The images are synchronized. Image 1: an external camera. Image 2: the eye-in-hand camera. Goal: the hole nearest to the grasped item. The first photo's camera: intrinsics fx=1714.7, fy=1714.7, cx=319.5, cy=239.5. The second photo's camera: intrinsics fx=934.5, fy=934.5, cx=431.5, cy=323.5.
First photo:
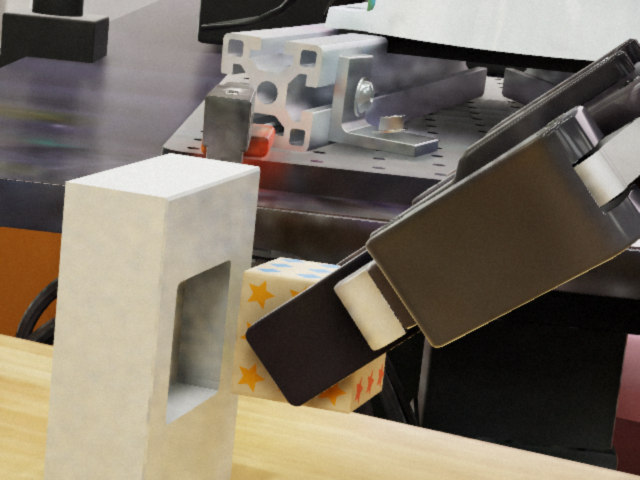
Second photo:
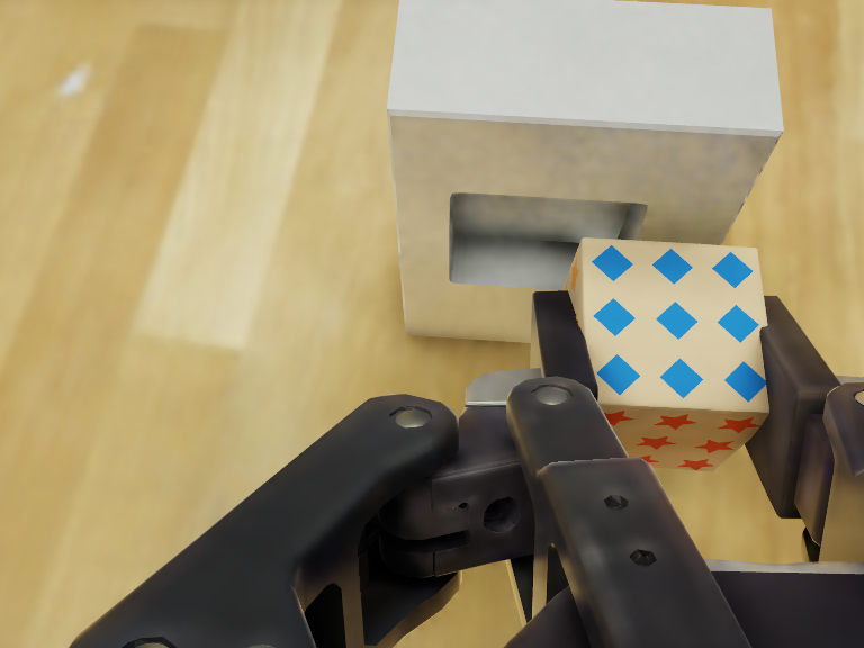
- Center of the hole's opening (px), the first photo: (199, 340)
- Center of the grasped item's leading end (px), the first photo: (253, 323)
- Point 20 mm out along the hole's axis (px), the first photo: (279, 354)
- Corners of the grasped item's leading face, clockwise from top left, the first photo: (238, 269), (279, 256), (267, 372), (226, 394)
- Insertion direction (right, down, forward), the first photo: [-0.95, -0.15, 0.28]
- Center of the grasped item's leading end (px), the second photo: (648, 280)
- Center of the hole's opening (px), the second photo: (540, 246)
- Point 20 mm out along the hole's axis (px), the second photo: (537, 345)
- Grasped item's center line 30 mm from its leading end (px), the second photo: (654, 438)
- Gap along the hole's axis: 6 mm
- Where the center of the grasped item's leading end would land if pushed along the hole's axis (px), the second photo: (647, 250)
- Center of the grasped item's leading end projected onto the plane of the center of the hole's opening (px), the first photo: (229, 318)

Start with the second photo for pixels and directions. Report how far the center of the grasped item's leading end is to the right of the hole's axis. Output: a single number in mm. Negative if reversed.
20

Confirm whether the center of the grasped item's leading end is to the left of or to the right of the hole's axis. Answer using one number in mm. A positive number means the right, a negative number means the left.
20

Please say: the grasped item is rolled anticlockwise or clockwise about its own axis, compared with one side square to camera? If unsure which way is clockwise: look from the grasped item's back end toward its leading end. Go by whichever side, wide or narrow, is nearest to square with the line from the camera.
Clockwise

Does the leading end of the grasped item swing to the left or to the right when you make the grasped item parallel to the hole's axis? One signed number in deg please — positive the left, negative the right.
-1

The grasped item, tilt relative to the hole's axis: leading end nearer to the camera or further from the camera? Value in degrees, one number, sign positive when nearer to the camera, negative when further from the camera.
-1

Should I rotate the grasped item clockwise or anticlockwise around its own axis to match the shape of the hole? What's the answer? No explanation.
Anticlockwise
